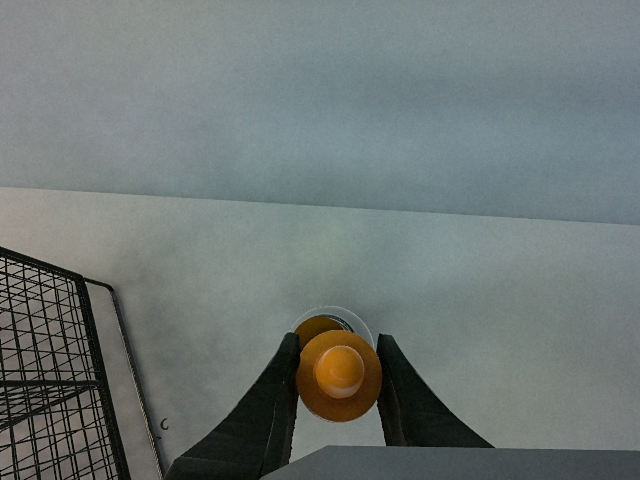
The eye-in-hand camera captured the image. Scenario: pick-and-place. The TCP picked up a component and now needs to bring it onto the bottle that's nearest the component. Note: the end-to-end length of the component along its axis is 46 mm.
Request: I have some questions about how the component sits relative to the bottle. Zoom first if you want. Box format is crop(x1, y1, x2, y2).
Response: crop(260, 270, 470, 480)
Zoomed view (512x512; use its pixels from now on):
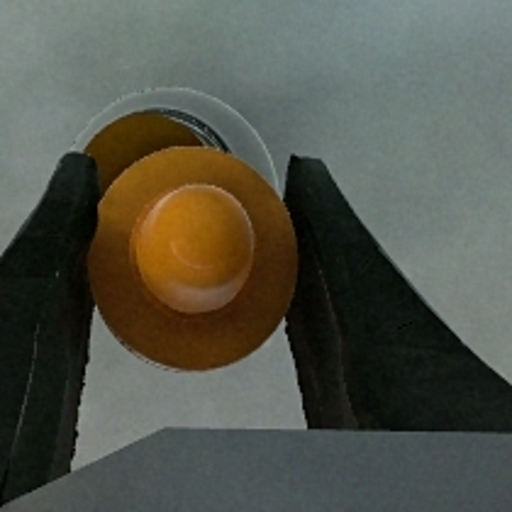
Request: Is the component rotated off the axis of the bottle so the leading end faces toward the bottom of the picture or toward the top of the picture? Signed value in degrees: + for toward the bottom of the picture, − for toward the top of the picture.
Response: +5.6
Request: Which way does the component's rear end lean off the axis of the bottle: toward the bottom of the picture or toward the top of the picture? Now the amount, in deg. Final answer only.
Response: Up, 5.6°
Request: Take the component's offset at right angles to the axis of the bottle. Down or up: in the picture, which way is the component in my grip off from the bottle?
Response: down
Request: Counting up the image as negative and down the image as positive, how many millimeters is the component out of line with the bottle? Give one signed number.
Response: +11.9 mm
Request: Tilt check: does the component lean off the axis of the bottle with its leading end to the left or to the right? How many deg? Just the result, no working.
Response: Left, 4.9°
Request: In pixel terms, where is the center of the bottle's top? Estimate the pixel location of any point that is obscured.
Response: (144, 187)
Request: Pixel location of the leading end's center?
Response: (187, 262)
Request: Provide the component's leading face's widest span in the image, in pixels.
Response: 212 px
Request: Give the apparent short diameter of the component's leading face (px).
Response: 196 px
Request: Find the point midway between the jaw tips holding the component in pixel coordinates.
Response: (188, 199)
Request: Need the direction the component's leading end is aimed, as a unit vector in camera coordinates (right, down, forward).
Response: [0.00, 0.42, 0.91]
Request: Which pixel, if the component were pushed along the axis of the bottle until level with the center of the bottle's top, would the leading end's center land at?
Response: (189, 260)
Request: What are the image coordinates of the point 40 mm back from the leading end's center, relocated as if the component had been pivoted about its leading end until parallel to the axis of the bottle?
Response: (174, 275)
